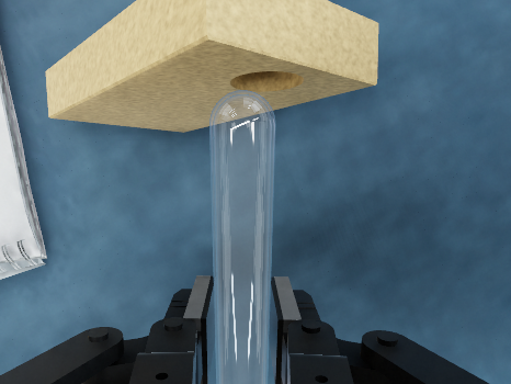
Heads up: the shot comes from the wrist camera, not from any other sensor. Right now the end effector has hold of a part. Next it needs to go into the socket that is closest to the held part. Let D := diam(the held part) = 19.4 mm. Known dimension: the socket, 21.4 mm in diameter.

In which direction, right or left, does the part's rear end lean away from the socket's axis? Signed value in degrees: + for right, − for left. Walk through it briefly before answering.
Leading end at (242, 90)
50 mm back along its center line: (242, 253)
If it were straight, that would be at (245, 264)
The difference has a component of 3.9 px left
At about 3.18 px/mm, that's 3.9 / 3.18 = 1.2 mm
Its rear end leans asin(1.2 / 50) = 1° that way, so its leading end points right
=> -1
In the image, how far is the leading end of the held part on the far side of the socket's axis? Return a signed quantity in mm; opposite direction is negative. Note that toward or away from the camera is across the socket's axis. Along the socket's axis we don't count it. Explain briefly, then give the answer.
Leading end at (242, 90), socket at (266, 82)
Gap along the axis ≈ 3.0 mm
Pushed straight in, it lands at (242, 79)
Its miss has a component of 4.0 px toward the camera
Scale that way ≈ 0.96 px/mm
Offset = 4.0 / 0.96 = 4.2 mm
=> -4.2
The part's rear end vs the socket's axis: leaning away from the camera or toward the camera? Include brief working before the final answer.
If it were straight, the part would be seen about 76° from end-on
It's seen about 92° from end-on
Its rear end leans 92 - 76 = 16° away from the camera, so its leading end points toward the camera
=> away
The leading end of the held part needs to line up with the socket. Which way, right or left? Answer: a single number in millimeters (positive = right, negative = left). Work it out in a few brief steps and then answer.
Leading end at (242, 90), socket at (266, 82)
Gap along the axis ≈ 3.0 mm
Pushed straight in, it lands at (242, 79)
Its miss has a component of 24.1 px left
Scale that way ≈ 3.49 px/mm
Offset = 24.1 / 3.49 = 6.9 mm
=> 6.9
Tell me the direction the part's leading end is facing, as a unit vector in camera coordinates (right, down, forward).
[-0.01, -0.92, -0.40]
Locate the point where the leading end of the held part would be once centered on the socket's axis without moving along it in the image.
(266, 93)
